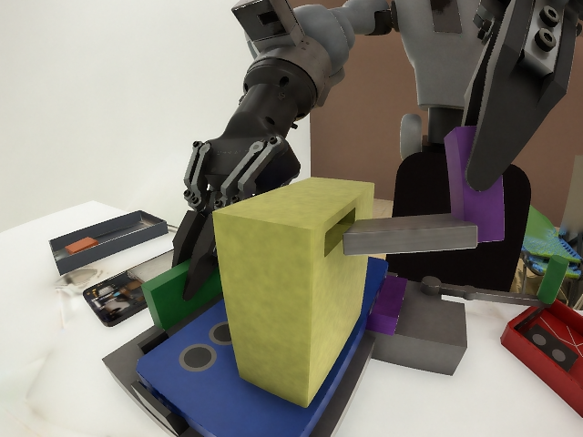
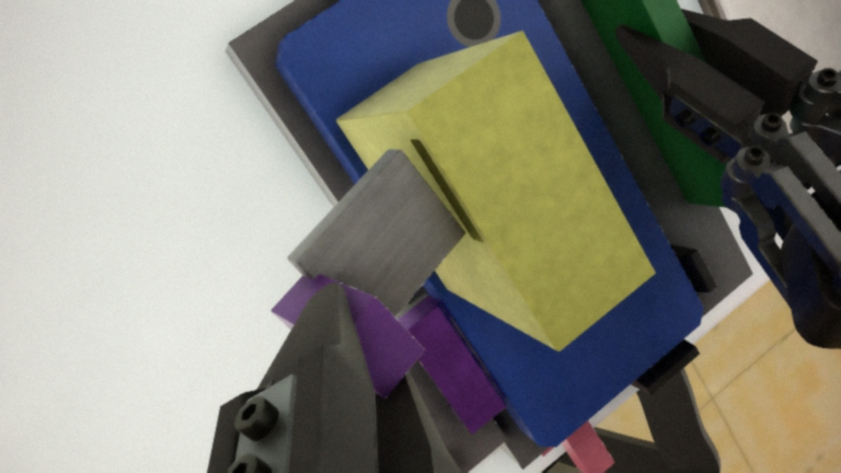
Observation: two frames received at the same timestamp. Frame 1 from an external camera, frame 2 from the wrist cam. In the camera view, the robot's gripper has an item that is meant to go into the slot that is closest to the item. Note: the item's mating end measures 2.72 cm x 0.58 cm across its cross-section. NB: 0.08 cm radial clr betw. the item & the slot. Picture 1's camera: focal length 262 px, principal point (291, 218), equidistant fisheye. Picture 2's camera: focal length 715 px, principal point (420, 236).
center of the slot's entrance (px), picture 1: (342, 229)
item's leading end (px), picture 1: (350, 235)
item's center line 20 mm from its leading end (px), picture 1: (417, 230)
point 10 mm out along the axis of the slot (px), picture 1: (373, 234)
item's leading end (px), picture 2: (429, 191)
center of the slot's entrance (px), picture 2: (447, 191)
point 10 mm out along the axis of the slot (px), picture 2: (412, 216)
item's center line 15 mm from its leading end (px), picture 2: (387, 238)
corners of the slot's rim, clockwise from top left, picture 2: (409, 139), (419, 139), (484, 243), (472, 239)
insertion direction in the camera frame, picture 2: [0.79, -0.58, 0.19]
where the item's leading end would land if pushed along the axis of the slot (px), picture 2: (440, 182)
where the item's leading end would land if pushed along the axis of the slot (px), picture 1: (339, 233)
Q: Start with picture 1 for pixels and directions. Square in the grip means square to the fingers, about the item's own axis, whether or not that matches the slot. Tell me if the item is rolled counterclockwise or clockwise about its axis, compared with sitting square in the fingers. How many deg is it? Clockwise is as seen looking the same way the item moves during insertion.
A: 1° counterclockwise
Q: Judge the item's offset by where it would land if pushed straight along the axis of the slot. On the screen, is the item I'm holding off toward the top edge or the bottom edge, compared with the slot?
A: bottom
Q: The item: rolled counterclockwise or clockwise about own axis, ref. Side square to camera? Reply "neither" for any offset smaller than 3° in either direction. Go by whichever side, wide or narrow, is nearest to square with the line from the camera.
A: counterclockwise
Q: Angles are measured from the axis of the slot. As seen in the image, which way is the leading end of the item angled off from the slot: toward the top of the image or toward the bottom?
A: bottom
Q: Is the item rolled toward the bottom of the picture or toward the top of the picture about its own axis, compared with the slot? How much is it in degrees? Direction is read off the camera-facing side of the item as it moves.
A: 10° up
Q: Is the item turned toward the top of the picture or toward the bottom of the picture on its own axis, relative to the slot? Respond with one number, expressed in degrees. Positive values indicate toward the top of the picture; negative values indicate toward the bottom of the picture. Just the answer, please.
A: +10
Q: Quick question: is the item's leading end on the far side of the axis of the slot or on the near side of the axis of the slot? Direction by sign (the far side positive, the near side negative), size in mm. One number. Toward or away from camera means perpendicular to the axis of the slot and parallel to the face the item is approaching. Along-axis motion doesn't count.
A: -2.1
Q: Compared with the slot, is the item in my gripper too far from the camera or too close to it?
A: It's too close to the camera.
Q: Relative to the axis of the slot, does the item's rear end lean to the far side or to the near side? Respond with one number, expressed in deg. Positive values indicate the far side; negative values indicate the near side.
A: +5
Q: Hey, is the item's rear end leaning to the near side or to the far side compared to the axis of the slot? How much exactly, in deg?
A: 5° to the far side
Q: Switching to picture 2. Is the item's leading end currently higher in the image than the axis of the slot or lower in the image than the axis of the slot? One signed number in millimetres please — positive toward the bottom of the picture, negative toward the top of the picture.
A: -2.5
